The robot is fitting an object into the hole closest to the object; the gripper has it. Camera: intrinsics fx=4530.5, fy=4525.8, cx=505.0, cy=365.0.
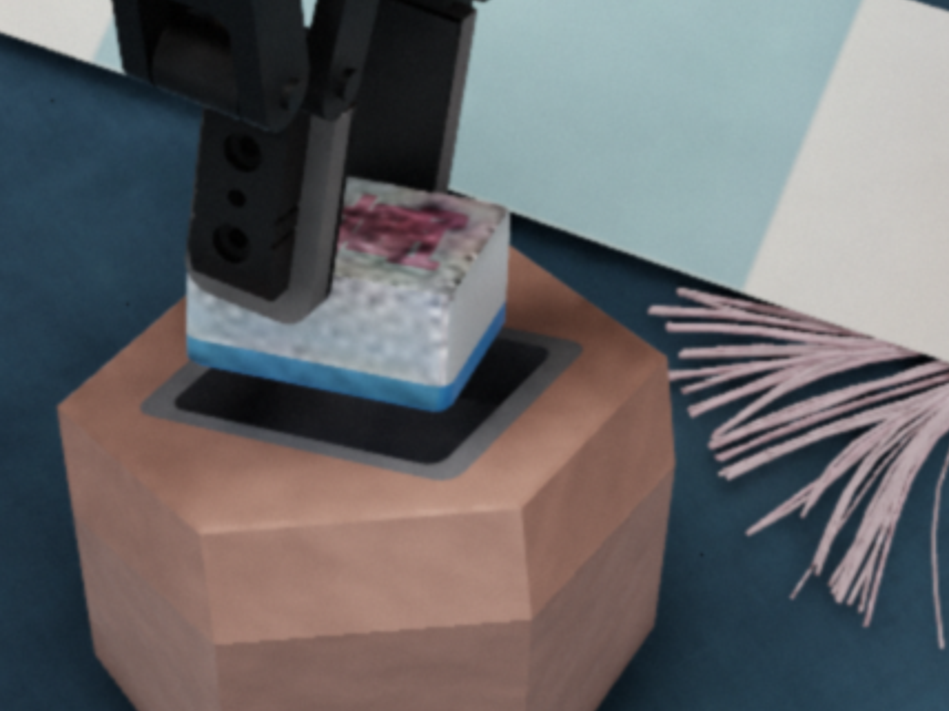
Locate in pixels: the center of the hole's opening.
(361, 378)

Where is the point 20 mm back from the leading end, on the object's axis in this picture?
(350, 231)

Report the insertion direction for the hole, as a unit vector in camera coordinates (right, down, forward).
[0.08, 0.86, 0.50]

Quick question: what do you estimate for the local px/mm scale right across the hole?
6.4

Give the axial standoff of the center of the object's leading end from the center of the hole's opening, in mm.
4.1 mm

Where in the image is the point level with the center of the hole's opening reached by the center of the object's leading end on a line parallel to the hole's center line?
(349, 366)

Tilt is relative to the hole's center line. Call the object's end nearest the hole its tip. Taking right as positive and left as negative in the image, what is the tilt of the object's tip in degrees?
-7°

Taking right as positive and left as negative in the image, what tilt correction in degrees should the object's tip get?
7°

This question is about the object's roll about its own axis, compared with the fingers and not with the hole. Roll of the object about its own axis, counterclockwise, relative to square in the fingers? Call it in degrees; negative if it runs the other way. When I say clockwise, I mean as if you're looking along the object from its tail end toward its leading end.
10

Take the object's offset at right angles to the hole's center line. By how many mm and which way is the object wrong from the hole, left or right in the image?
1.7 mm left

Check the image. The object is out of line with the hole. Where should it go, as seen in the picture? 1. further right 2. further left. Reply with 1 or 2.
1

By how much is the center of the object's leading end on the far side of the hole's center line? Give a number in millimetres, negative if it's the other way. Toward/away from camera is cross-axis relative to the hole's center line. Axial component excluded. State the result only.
4.3

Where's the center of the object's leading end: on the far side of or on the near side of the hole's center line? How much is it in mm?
far side, 4.3 mm

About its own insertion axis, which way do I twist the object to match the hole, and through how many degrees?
Clockwise, through 12 degrees.
